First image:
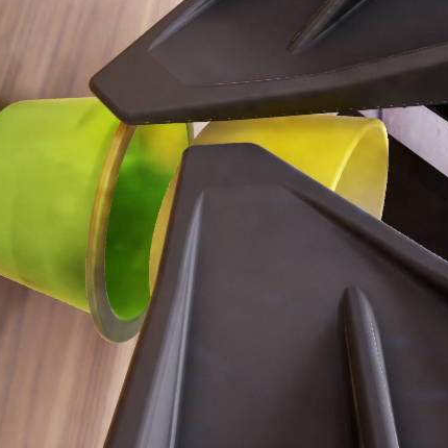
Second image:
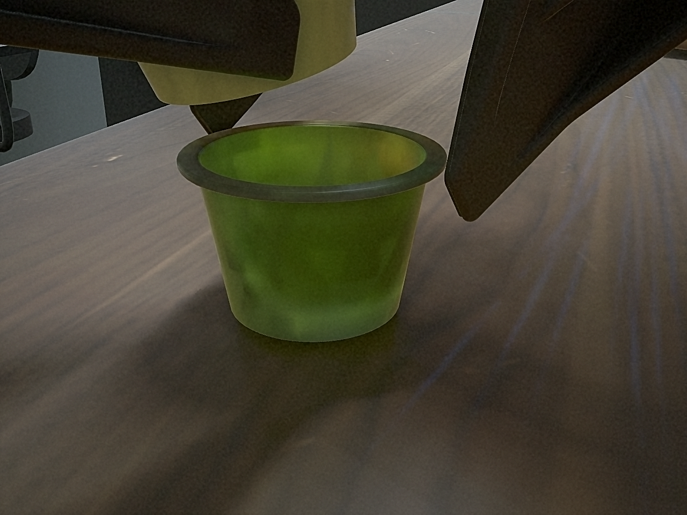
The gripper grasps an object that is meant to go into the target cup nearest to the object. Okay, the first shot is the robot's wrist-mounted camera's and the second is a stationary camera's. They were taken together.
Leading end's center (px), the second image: x=257, y=68
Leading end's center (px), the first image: x=212, y=213
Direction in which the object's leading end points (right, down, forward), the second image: [0.22, 0.86, 0.47]
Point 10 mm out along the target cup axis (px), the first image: x=197, y=212
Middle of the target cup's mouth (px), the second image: x=312, y=150
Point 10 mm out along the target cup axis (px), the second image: x=311, y=102
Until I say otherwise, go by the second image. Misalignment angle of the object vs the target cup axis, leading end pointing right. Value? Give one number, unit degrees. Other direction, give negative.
13.3
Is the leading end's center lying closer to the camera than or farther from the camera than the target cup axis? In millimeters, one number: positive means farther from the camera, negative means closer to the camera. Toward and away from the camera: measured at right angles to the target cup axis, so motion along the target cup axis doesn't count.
5.2
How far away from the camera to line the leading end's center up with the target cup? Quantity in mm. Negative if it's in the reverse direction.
-5.2
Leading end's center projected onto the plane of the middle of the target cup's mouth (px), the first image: x=135, y=200
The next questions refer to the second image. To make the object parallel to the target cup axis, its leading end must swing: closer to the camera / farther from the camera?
Closer
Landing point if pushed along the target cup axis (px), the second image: x=260, y=145
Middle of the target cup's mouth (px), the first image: x=154, y=205
